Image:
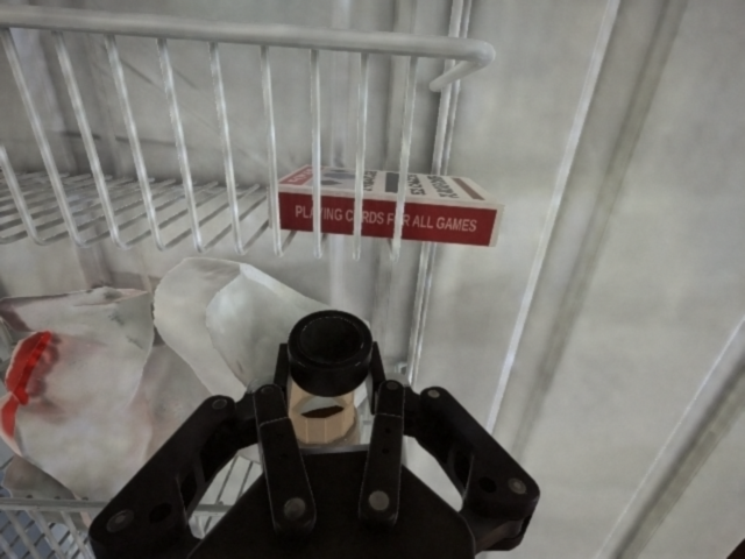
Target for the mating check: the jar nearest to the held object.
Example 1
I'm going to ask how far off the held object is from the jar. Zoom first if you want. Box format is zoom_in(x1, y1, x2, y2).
zoom_in(240, 310, 420, 490)
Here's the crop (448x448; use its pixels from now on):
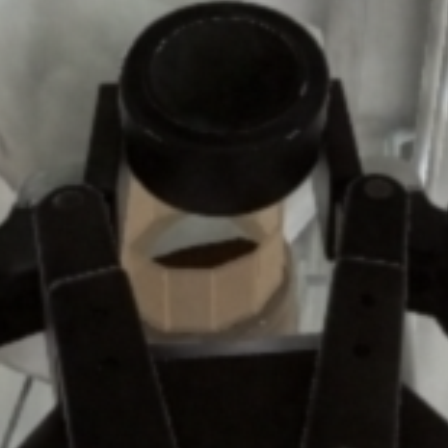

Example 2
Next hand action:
Swing the held object's upper end 12.2 degrees away from the camera, pivoting on its bottom. Move the held object 5.2 mm left and 9.6 mm towards the camera. Then guide it straight on.
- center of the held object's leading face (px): x=224, y=131
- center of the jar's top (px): x=200, y=206
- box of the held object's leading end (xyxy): [123, 60, 321, 217]
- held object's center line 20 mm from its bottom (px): x=226, y=68
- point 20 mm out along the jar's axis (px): x=199, y=131
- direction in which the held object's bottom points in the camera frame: [-0.09, 0.80, 0.59]
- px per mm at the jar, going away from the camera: 3.3
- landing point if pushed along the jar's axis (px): x=223, y=175
